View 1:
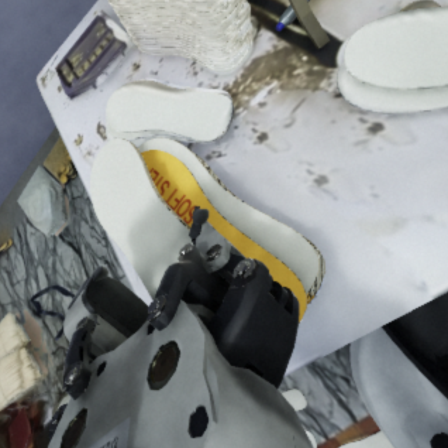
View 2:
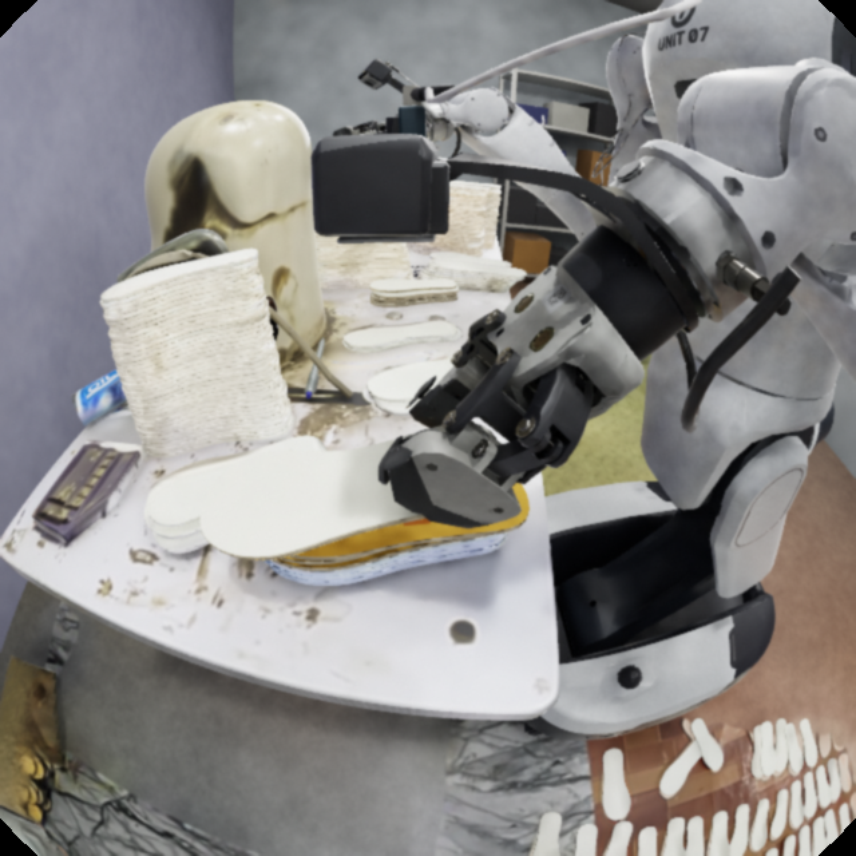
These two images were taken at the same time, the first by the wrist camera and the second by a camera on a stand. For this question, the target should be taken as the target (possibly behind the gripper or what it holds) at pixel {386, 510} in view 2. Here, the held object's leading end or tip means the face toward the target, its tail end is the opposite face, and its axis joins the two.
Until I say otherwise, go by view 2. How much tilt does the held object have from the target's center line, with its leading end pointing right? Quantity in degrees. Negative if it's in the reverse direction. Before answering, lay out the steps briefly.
Leading end at [336, 496]
10 mm back along its center line: [330, 487]
If it were straight, that would be at [334, 484]
The difference has a component of 4.2 px left
At about 1.77 px/mm, that's 4.2 / 1.77 = 2.4 mm
Its tail end leans asin(2.4 / 10) = 14° that way, so its leading end points right
Answer: 14

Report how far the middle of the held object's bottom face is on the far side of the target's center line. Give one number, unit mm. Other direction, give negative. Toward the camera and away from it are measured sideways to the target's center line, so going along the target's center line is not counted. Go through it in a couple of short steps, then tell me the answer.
View 2: leading end at [336, 496], target at [386, 510]
View 1: leading end at [138, 218], target at [188, 232]
Let g be the gap along the axis, d the offset away from view 2's camera, and s the offset to the right in view 2
s ≈ -29.1 mm
In view 2 it looks 10.0 mm out along the axis: 0.62 g + 0.78 d + 0.07 s = 10.0
In view 1 it looks 41.1 mm out along the axis: 0.41 g - 0.43 d - 0.8 s = 41.1
Solving: g = 32.5 mm, d = -10.4 mm
Answer: -10.4

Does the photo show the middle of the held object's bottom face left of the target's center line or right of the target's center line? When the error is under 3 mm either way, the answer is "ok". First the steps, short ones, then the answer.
Leading end at [336, 496], target at [386, 510]
Gap along the axis ≈ 32.3 mm
Pushed straight on, it lands at [343, 528]
Its miss has a component of 44.9 px left
Scale that way ≈ 1.54 px/mm
Offset = 44.9 / 1.54 = 29.2 mm
Answer: left

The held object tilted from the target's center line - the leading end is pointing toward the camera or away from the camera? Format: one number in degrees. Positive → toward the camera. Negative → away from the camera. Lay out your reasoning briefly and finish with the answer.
Leading end at [336, 496]
10 mm back along its center line: [330, 487]
If it were straight, that would be at [334, 484]
The difference has a component of 1.8 px toward the camera
At about 1.32 px/mm, that's 1.8 / 1.32 = 1.4 mm
Its tail end leans asin(1.4 / 10) = 8° that way, so its leading end points away from the camera
Answer: -8
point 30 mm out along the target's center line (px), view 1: [171, 229]
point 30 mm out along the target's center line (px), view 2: [383, 479]
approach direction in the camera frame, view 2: [-0.02, 0.76, 0.64]
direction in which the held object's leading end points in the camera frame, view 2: [0.18, 0.62, 0.76]
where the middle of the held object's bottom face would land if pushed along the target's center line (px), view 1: [158, 222]
